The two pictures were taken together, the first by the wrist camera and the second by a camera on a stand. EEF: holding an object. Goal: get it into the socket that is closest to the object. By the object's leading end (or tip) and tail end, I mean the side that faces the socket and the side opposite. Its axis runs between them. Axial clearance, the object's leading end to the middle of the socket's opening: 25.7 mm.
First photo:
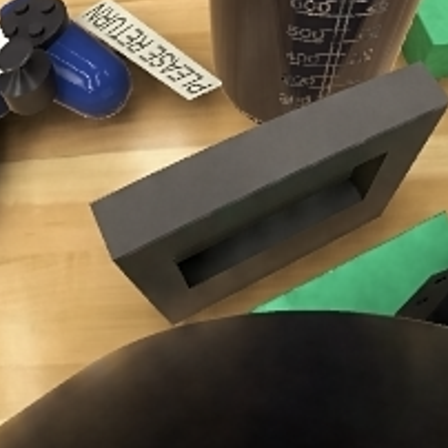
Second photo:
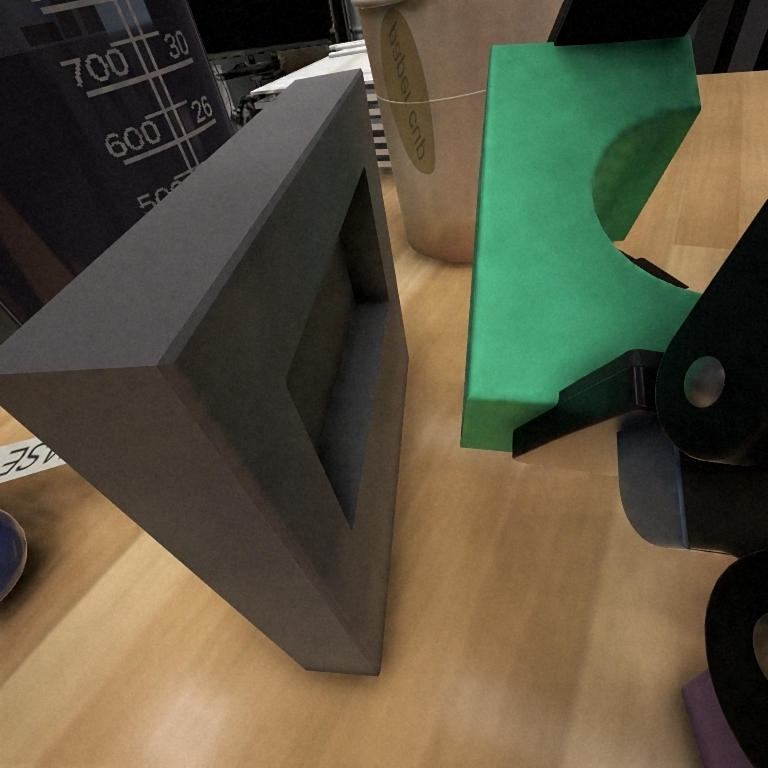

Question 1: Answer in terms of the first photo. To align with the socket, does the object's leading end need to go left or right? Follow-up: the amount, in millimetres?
Left, 9.1 mm
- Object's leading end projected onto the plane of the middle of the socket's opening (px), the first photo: (302, 203)
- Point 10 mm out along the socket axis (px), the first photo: (297, 247)
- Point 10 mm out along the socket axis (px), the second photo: (403, 320)
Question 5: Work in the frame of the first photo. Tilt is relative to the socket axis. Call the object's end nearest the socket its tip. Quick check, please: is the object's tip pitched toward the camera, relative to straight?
Yes
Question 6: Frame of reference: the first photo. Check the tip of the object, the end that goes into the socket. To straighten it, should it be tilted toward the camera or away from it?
Away from it
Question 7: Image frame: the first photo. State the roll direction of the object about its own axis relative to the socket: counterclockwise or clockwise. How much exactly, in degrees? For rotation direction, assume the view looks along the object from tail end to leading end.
Counterclockwise, 25 degrees
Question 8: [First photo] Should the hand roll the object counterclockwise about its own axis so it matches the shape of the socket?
No
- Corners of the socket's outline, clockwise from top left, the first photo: (172, 256), (388, 150), (364, 199), (189, 289)
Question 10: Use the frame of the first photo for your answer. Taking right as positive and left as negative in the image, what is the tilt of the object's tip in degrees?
5°
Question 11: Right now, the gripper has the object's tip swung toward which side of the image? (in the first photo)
Right
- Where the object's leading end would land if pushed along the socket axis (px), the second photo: (354, 268)
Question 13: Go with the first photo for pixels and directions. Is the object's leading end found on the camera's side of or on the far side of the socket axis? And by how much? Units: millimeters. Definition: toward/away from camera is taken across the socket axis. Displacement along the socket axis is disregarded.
Camera's side, 7.9 mm
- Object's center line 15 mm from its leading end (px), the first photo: (363, 311)
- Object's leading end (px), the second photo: (474, 257)
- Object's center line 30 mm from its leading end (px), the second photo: (629, 260)
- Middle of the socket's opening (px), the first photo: (282, 223)
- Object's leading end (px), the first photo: (342, 269)
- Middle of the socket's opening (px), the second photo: (359, 323)
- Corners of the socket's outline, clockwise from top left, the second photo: (364, 164), (389, 300), (352, 532), (284, 381)
